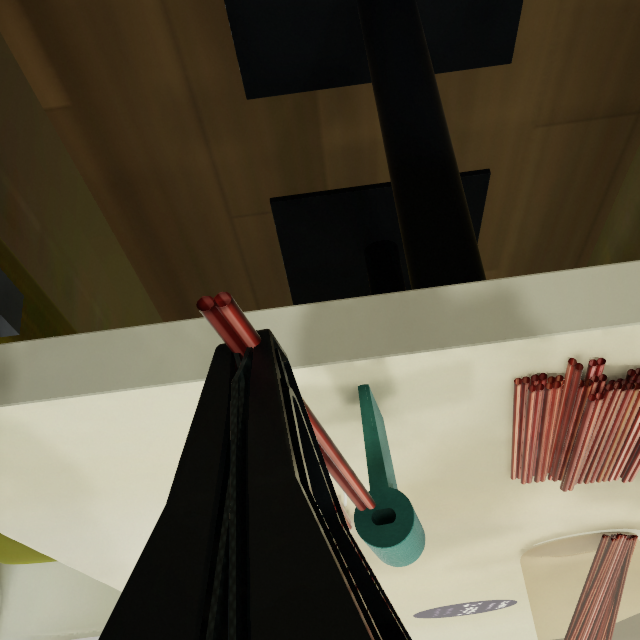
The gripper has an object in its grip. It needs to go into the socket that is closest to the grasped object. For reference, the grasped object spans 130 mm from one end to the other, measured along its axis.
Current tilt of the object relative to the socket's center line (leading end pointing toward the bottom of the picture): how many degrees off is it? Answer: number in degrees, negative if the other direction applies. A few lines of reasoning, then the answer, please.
Leading end at [366, 505]
50 mm back along its center line: [329, 456]
If it were straight, that would be at [333, 458]
The difference has a component of 2.7 px toward the top of the picture
At about 3.89 px/mm, that's 2.7 / 3.89 = 0.7 mm
Its tail end leans asin(0.7 / 50) = 1° that way, so its leading end points toward the bottom of the picture
Answer: 1
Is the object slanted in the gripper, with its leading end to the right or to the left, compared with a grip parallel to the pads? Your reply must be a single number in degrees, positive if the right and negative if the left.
0
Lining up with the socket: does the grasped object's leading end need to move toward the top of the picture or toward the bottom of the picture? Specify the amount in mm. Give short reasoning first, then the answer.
Leading end at [366, 505], socket at [383, 516]
Gap along the axis ≈ 14.4 mm
Pushed straight in, it lands at [373, 515]
Its miss has a component of 1.3 px toward the top of the picture
Scale that way ≈ 3.11 px/mm
Offset = 1.3 / 3.11 = 0.4 mm
Answer: Down, 0.4 mm
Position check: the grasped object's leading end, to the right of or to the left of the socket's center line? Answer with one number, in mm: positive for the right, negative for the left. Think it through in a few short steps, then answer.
Leading end at [366, 505], socket at [383, 516]
Gap along the axis ≈ 14.4 mm
Pushed straight in, it lands at [373, 515]
Its miss has a component of 9.8 px to the left
Scale that way ≈ 3.06 px/mm
Offset = 9.8 / 3.06 = 3.2 mm
Answer: -3.2
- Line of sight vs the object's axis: 18°
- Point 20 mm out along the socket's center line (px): [373, 501]
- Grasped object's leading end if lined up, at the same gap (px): [376, 506]
